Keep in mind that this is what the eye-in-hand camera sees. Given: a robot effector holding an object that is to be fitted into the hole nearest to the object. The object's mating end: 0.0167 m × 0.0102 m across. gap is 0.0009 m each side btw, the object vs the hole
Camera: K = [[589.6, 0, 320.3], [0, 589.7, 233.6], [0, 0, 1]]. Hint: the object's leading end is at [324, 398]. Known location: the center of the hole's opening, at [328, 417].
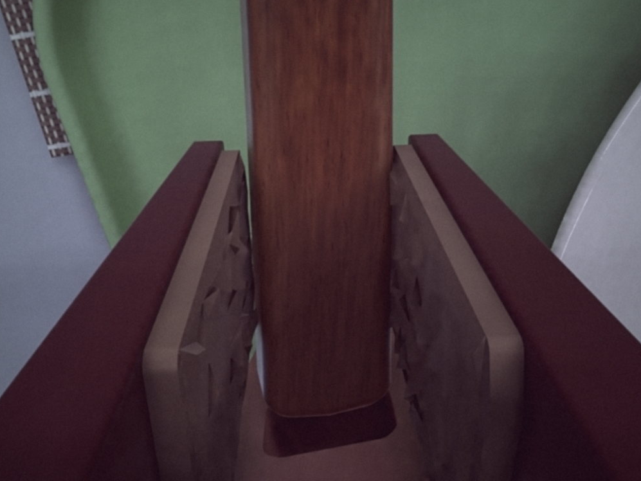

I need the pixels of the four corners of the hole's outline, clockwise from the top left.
[266, 403], [387, 379], [400, 435], [261, 461]

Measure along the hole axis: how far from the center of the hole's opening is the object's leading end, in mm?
3.9 mm

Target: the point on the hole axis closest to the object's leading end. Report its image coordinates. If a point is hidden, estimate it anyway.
[322, 395]

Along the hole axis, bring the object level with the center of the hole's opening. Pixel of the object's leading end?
[330, 421]

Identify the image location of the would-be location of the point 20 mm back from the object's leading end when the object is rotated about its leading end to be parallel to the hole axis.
[290, 268]

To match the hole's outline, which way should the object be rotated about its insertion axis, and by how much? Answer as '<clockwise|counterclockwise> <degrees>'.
clockwise 11

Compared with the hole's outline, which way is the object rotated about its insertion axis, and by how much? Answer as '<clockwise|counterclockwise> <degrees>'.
counterclockwise 11

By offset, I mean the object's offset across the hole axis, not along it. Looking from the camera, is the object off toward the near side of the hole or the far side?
Near side

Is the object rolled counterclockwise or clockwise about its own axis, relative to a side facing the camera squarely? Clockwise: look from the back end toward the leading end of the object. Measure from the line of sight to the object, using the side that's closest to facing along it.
Counterclockwise

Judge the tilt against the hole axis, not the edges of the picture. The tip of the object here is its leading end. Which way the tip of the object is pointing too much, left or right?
It points too much to the left.

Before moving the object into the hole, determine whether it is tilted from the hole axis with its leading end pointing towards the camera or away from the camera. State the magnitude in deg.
2° away

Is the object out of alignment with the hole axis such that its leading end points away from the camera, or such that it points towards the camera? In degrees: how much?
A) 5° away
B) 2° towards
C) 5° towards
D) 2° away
D

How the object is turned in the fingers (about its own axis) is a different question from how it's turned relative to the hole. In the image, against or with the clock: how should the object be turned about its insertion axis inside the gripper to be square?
with the clock

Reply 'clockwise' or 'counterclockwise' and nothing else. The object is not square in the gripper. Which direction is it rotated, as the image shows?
counterclockwise
